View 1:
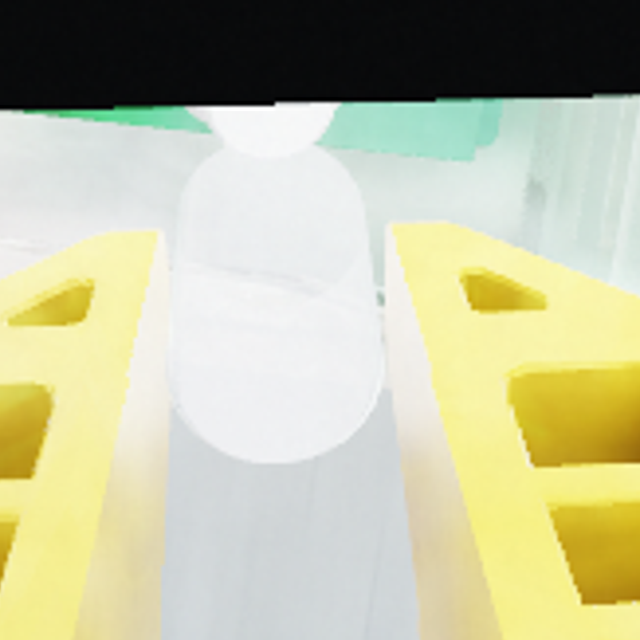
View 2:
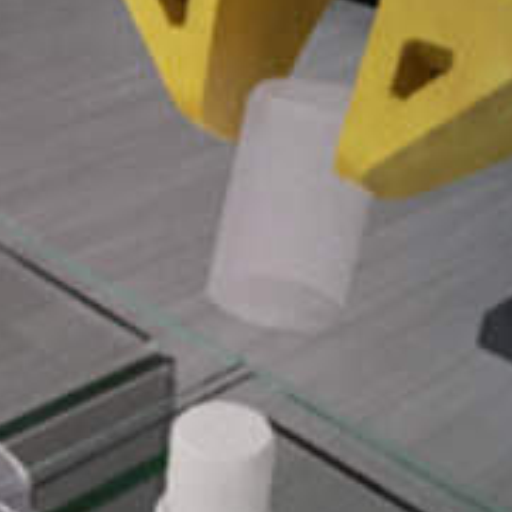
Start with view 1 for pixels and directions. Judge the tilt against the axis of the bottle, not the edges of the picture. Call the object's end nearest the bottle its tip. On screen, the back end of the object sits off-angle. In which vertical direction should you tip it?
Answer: Up
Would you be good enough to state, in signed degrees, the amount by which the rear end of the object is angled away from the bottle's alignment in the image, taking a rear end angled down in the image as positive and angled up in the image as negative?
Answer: +9.8°
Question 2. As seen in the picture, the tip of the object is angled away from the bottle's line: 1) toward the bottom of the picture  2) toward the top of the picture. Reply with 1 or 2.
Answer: 2
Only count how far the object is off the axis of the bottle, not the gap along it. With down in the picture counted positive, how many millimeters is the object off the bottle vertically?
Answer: 7.8 mm
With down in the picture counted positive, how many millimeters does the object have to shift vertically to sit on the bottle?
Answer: -7.8 mm
